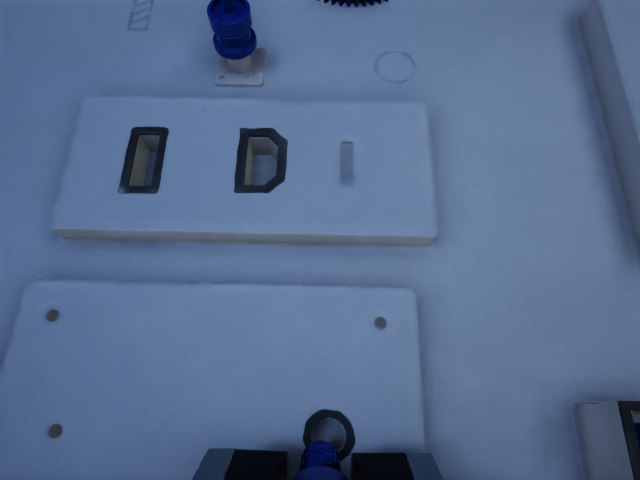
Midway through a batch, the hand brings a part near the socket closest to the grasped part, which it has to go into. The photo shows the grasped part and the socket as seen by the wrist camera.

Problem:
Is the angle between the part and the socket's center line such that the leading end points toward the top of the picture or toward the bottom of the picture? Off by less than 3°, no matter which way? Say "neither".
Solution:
Up
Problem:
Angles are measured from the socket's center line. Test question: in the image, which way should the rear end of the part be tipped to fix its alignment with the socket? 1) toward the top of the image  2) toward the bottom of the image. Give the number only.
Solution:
1
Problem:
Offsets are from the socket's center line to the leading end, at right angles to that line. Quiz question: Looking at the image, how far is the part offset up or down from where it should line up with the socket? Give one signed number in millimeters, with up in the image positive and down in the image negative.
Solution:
-4.3 mm
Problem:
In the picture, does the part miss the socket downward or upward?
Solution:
It misses downward in the picture.
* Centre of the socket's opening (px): (328, 436)
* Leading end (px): (320, 459)
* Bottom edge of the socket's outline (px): (328, 455)
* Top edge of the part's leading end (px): (320, 439)
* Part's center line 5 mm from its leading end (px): (319, 468)
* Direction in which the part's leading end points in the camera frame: [0.03, 0.09, 1.00]
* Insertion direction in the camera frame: [0.00, 0.38, 0.93]
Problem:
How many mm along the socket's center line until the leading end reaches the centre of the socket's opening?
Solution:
Hard to tell from nearly end-on: probably 5 to 18 mm. A side view would help.
